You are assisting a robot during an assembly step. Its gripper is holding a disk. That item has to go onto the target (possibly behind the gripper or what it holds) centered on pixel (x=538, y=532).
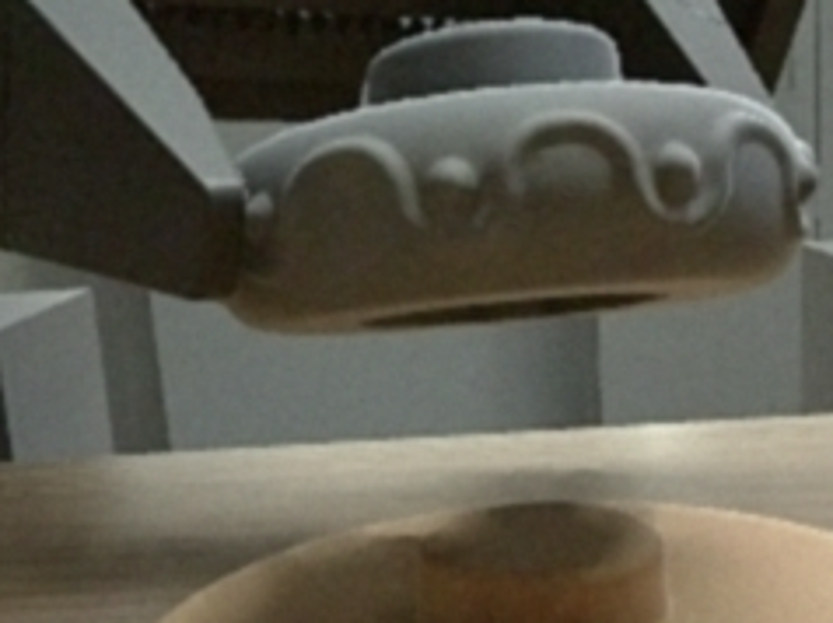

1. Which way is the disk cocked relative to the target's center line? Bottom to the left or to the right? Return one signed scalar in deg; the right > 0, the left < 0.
2
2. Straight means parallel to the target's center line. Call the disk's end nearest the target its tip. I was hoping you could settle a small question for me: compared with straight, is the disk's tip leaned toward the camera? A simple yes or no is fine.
Yes
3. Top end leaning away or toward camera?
away
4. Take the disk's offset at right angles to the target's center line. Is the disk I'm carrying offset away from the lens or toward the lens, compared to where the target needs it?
It's offset away from the lens.
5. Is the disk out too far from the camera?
Yes
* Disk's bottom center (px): [512, 311]
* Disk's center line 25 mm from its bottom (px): [490, 67]
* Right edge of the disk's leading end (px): [786, 285]
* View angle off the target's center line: 72°
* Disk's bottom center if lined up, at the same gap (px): [526, 315]
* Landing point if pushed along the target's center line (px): [524, 522]
